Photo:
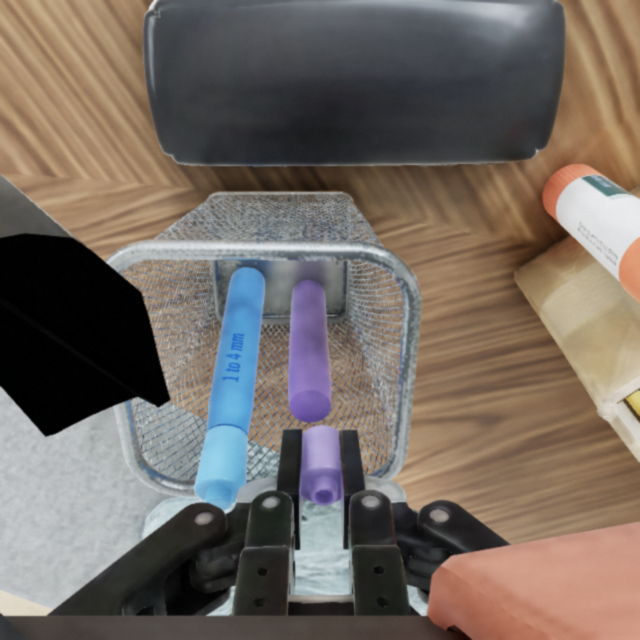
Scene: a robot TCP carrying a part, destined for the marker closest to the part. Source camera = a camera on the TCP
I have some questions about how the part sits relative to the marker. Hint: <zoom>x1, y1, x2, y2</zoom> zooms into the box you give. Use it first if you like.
<zoom>240, 330, 410, 500</zoom>
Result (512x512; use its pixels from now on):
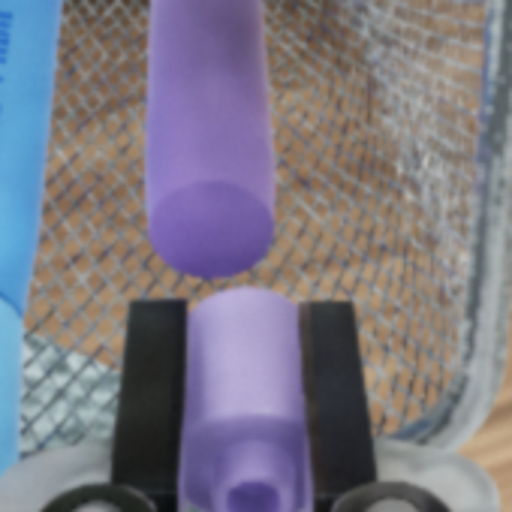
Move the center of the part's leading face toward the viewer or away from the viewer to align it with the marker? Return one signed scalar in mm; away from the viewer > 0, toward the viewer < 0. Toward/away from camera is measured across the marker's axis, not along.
-7
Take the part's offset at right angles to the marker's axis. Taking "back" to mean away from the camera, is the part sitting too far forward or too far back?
too far back
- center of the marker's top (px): [211, 231]
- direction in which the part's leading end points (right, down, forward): [-0.02, -0.51, 0.86]
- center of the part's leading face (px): [246, 334]
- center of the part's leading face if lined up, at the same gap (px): [210, 290]
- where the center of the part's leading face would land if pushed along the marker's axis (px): [246, 274]
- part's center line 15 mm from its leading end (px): [249, 427]
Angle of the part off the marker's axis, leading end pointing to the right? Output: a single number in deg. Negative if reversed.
-1
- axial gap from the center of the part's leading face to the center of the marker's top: 11 mm
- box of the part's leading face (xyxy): [180, 284, 313, 383]
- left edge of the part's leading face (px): [180, 335]
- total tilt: 1°
